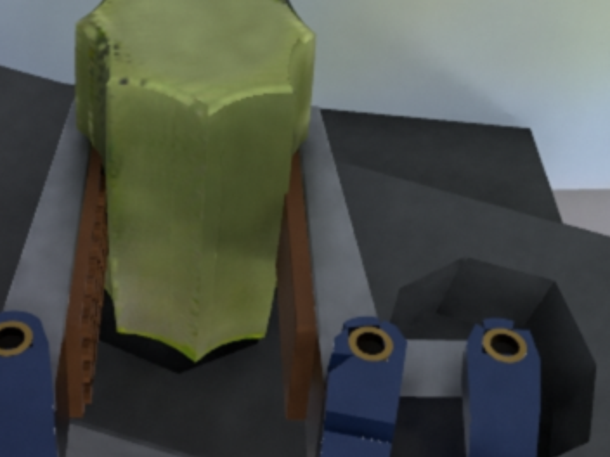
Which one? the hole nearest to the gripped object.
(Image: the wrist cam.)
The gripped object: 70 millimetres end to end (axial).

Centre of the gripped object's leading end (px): [192, 278]
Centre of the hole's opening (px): [176, 265]
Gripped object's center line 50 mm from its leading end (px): [199, 109]
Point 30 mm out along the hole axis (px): [180, 193]
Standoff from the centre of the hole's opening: 3.3 mm
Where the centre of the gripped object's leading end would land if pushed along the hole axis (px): [192, 285]

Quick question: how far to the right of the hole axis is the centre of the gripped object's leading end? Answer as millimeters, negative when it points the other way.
3.4

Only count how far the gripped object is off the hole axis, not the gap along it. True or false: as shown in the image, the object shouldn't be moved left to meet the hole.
False

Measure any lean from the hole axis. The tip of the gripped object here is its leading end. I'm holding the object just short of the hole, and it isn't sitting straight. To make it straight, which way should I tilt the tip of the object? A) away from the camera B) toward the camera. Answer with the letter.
A

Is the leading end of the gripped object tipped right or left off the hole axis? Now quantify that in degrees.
Right, 1°

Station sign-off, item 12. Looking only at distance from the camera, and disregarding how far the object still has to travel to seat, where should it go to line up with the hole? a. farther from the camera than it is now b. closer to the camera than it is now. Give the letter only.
a

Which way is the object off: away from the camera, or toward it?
toward
